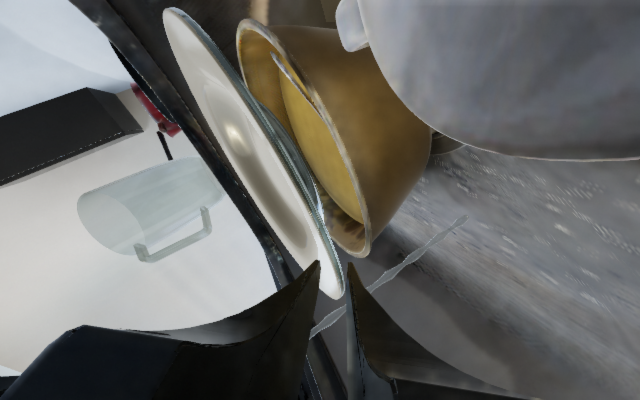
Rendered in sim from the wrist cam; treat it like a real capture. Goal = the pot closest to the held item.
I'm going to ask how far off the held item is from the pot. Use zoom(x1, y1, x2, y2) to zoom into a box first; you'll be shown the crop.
zoom(130, 0, 520, 390)
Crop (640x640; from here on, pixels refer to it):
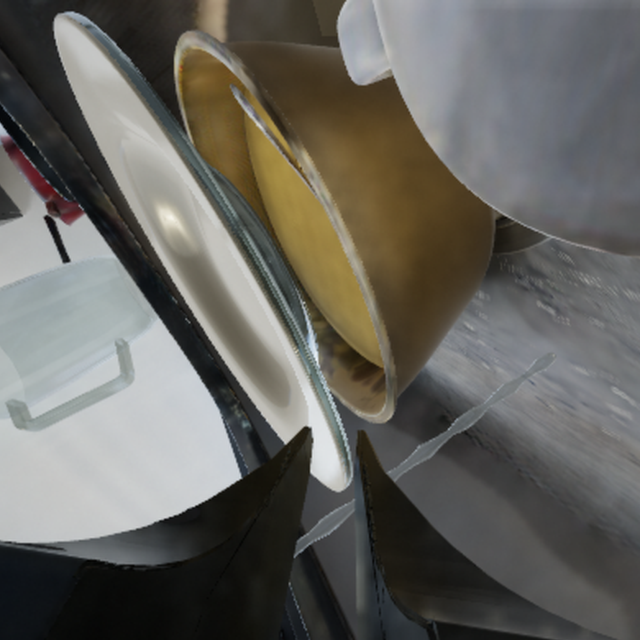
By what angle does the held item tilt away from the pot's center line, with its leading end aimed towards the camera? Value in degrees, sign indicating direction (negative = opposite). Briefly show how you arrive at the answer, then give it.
If it were straight, the held item would be seen about 82° from end-on
It's seen about 75° from end-on
Its back end leans 82 - 75 = 7° closer to the camera, so its leading end points farther from the camera
So: -7
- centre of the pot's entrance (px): [274, 265]
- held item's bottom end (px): [252, 277]
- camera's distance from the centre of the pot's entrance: 19.0 cm
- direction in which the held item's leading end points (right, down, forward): [0.79, -0.52, 0.33]
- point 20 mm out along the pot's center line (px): [242, 282]
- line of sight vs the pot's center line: 78 degrees
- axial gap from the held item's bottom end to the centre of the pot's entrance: 14.4 mm
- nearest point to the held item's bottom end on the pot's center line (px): [251, 277]
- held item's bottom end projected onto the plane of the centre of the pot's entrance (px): [275, 265]
